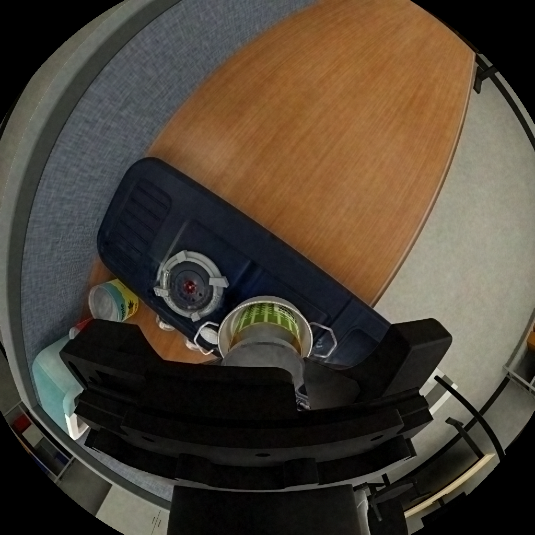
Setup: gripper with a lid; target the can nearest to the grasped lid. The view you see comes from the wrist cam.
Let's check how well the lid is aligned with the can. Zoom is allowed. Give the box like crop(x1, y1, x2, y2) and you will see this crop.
crop(210, 260, 350, 400)
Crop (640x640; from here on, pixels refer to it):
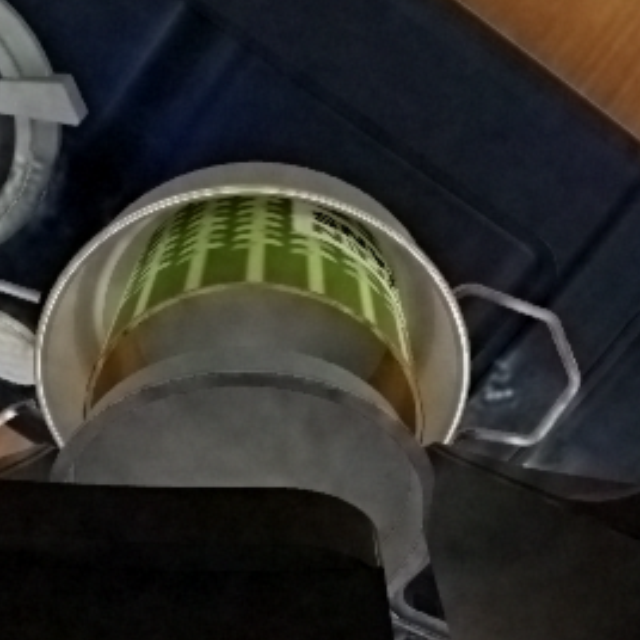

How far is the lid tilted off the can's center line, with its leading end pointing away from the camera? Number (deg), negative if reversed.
-5

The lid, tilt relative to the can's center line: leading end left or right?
left

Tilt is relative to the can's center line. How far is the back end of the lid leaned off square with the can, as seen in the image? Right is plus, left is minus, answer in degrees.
3°
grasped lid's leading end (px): [242, 483]
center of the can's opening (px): [252, 433]
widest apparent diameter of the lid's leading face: 345 px
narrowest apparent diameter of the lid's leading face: 248 px
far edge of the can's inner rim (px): [243, 554]
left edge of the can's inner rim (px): [89, 418]
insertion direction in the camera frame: [0.02, -0.17, 0.99]

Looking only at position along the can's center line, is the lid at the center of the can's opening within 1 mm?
no
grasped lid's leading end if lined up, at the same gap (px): [249, 483]
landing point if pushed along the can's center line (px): [246, 433]
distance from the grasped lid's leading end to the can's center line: 1.2 mm
